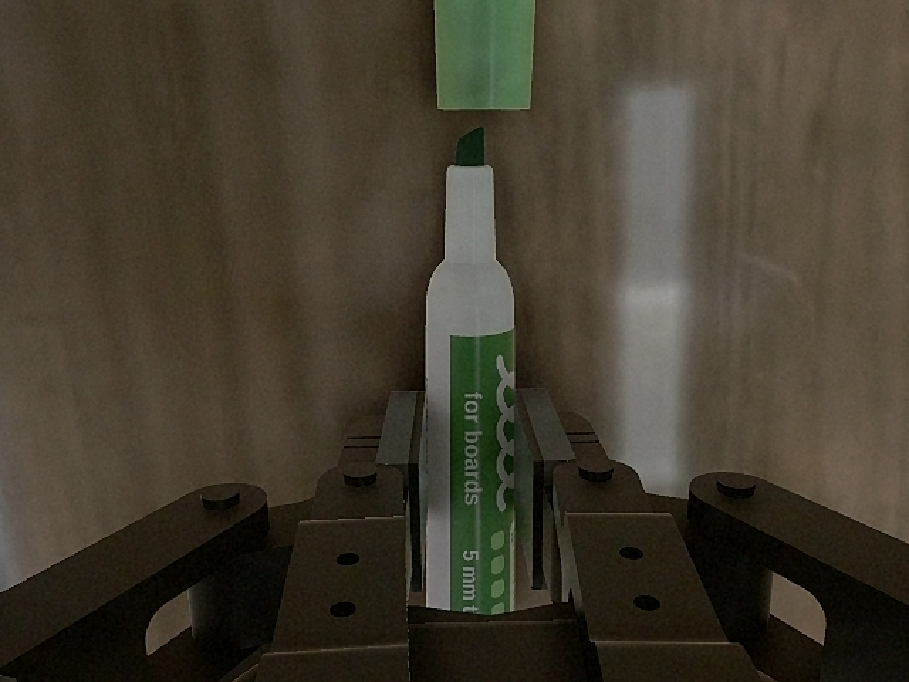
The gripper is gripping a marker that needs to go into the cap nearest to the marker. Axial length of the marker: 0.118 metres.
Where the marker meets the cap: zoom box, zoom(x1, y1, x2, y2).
zoom(400, 80, 640, 320)
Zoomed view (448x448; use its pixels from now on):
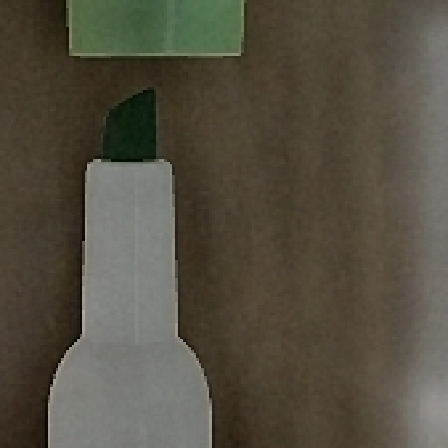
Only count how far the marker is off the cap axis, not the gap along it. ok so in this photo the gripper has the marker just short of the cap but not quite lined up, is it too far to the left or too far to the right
too far to the left
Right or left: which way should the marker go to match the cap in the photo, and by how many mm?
Right, 1.6 mm
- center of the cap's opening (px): (155, 55)
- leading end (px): (138, 88)
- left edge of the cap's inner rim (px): (102, 55)
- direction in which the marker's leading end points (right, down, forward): [-0.01, -0.97, -0.25]
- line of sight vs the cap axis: 89 degrees
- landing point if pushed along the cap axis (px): (138, 55)
